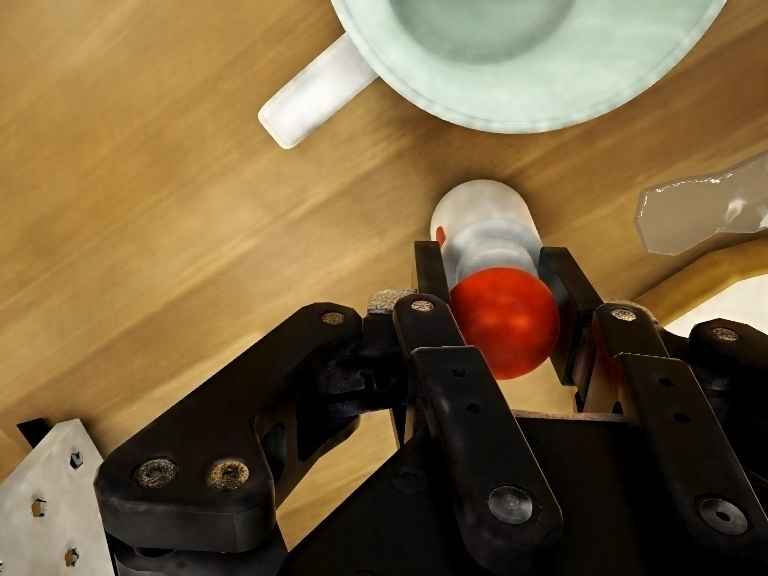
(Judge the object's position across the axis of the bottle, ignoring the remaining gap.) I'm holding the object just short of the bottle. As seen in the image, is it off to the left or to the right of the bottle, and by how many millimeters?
To the left, 2.6 mm
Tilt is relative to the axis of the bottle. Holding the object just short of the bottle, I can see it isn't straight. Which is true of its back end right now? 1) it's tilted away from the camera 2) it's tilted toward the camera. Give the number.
1
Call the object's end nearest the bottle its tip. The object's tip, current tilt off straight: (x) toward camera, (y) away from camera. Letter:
x
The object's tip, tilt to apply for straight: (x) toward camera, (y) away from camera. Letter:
y
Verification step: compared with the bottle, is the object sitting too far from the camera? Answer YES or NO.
YES
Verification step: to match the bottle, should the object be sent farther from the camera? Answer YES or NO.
NO
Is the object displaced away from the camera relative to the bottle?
Yes
